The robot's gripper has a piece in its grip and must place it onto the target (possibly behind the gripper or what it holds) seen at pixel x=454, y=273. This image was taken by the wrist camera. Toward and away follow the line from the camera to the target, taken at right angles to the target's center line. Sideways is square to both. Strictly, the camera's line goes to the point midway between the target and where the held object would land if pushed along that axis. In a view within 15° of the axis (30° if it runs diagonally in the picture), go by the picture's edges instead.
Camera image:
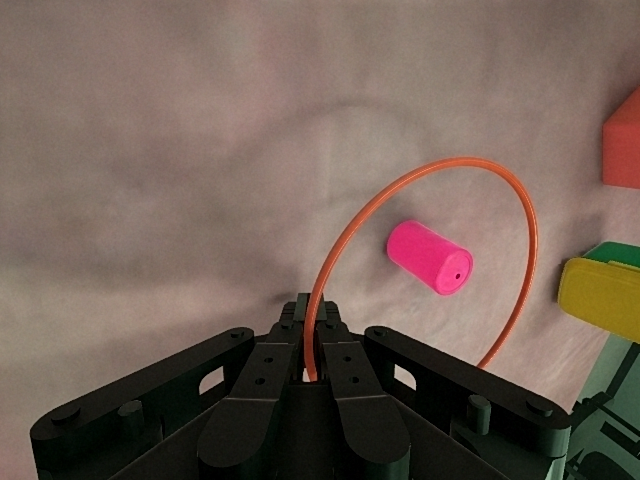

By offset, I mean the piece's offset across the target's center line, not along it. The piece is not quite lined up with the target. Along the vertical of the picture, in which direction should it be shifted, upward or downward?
Upward
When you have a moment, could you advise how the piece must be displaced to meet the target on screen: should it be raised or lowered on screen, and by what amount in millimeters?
Raised, 18.9 mm
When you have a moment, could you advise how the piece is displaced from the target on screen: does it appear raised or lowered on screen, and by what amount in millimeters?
Lowered, 18.9 mm
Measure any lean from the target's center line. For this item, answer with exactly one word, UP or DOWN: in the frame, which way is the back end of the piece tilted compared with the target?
UP
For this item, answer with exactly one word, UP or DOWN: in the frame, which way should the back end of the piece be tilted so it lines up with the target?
DOWN
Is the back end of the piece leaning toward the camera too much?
Yes
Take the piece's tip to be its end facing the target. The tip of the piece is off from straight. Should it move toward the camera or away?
toward
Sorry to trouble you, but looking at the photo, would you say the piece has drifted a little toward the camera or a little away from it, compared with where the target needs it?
toward
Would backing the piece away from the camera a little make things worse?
No
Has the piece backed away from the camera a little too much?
No
